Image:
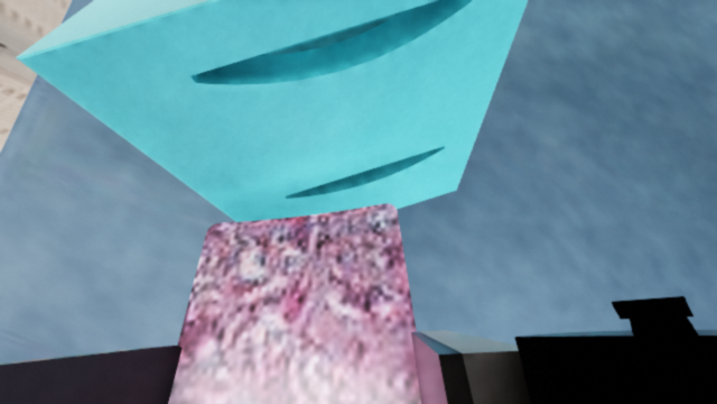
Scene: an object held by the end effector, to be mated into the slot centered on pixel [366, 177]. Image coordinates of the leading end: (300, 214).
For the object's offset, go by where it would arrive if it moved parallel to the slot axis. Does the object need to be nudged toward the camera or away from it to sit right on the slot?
Away from it

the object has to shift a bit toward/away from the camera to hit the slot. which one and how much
away, 8.8 mm

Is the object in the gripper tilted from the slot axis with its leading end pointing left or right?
Right

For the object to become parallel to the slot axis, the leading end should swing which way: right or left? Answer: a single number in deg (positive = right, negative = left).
-12

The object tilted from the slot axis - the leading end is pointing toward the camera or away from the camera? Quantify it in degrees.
Toward, 6°

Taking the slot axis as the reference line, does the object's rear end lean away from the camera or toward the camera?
Away
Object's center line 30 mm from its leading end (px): (292, 335)
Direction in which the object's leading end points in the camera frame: [-0.06, -0.88, 0.47]
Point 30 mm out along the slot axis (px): (395, 252)
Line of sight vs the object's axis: 65°
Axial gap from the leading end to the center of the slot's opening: 14.3 mm
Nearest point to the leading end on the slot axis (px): (378, 209)
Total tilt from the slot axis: 13°
